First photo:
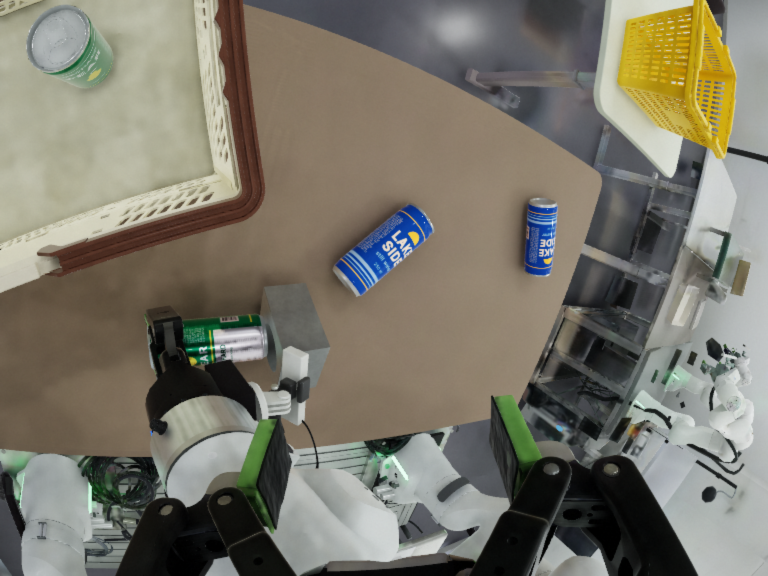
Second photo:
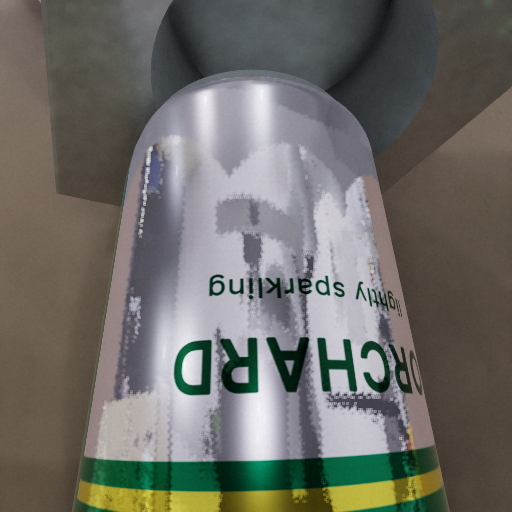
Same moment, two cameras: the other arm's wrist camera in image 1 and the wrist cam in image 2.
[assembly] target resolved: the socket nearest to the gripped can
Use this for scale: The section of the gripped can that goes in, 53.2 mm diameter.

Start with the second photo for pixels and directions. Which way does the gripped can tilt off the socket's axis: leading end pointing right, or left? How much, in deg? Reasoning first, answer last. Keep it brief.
Leading end at [250, 158]
50 mm back along its center line: [256, 380]
If it were straight, that would be at [258, 378]
The difference has a component of 2.7 px left
At about 5.73 px/mm, that's 2.7 / 5.73 = 0.5 mm
Its rear end leans asin(0.5 / 50) = 1° that way, so its leading end points right
Answer: Right, 1°

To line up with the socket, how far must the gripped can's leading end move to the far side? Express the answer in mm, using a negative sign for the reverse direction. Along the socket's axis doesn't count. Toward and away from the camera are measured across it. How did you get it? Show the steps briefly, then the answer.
The second photo: leading end at [250, 158], socket at [290, 101]
The first photo: leading end at [264, 336], socket at [269, 347]
Let g be the gap along the axis, d the offset away from the second photo's camera, and s the offset to the right in the second photo
s ≈ -9.8 mm
In the second photo it looks 10.7 mm out along the axis: 0.62 g + 0.78 d + 0.08 s = 10.7
In the first photo it looks 4.7 mm out along the axis: 0.98 g + 0.18 d + 0.1 s = 4.7
Solving: g = 3.6 mm, d = 11.8 mm
Answer: -11.8

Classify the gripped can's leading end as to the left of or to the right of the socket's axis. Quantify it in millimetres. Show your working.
Leading end at [250, 158], socket at [290, 101]
Gap along the axis ≈ 3.6 mm
Pushed straight in, it lands at [250, 147]
Its miss has a component of 43.1 px left
Scale that way ≈ 4.41 px/mm
Offset = 43.1 / 4.41 = 9.8 mm
Answer: Left, 9.8 mm

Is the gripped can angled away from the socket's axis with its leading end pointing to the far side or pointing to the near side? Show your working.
If it were straight, the gripped can would be seen about 46° from end-on
It's seen about 49° from end-on
Its rear end leans 49 - 46 = 3° to the far side, so its leading end points to the near side
Answer: Near side
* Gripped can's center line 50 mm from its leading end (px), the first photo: [221, 340]
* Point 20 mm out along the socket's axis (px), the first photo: [253, 349]
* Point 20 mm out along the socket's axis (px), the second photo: [299, 174]
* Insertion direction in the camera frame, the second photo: [-0.03, -0.88, 0.47]
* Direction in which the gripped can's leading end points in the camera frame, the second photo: [-0.03, -0.91, 0.42]
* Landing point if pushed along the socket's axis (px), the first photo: [267, 335]
